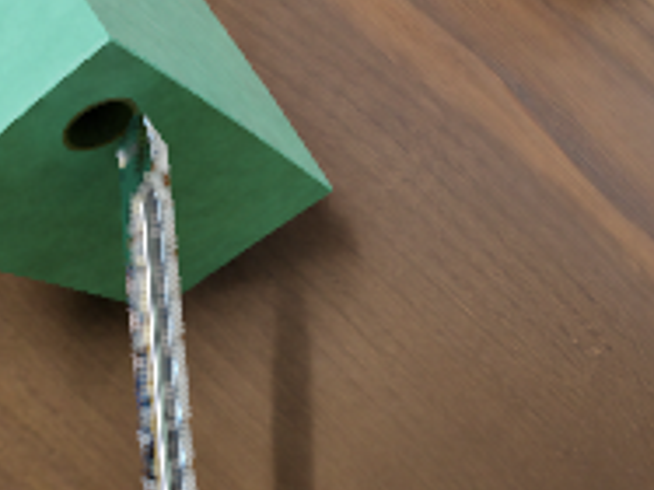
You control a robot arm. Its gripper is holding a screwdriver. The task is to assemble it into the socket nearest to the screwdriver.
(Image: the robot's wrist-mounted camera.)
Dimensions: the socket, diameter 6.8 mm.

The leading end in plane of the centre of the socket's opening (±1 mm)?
Yes
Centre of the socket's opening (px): (100, 124)

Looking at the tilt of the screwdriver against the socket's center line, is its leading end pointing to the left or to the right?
Right

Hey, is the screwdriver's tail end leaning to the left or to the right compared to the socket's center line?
Left
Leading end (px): (139, 114)
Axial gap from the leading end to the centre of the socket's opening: 0.0006 m

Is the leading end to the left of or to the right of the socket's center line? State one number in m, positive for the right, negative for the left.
0.0037

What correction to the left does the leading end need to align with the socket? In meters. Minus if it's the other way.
0.0037

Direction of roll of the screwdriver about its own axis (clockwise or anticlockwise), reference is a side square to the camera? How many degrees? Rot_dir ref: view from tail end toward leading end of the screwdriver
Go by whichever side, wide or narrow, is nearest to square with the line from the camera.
Can't tell exactly from this view: probably between 4° anticlockwise and 35° anticlockwise. I'd look again from closer, or from another side.
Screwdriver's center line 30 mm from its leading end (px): (164, 411)

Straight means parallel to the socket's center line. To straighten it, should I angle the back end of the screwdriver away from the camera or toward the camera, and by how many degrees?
Toward the camera, 6 degrees

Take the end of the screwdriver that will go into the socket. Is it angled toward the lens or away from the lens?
Toward the lens
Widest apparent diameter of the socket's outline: 72 px
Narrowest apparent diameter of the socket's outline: 37 px

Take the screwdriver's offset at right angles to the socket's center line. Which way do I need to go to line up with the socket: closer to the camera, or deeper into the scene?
Closer to the camera.

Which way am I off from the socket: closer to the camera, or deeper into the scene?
Deeper into the scene.
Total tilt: 24°
